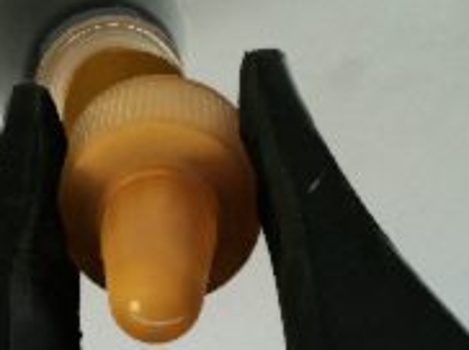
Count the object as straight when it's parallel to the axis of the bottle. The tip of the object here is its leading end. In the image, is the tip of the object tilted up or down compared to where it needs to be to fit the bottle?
up
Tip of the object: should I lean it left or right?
Left.
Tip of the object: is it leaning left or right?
Right.
